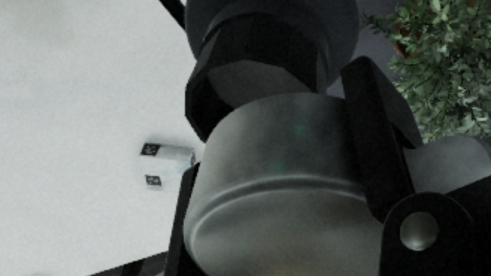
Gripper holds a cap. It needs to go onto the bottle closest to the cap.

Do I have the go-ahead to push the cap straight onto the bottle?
No. Shift the cap 15 mm left and 5 mm farther from the camera. Then push it straight on.
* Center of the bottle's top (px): [254, 115]
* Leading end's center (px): [302, 170]
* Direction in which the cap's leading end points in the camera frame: [0.05, -0.68, 0.73]
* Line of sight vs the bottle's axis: 41.0°
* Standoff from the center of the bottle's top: 25 mm
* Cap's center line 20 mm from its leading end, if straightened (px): [298, 239]
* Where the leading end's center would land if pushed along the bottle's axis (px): [306, 109]
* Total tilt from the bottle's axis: 1.5°
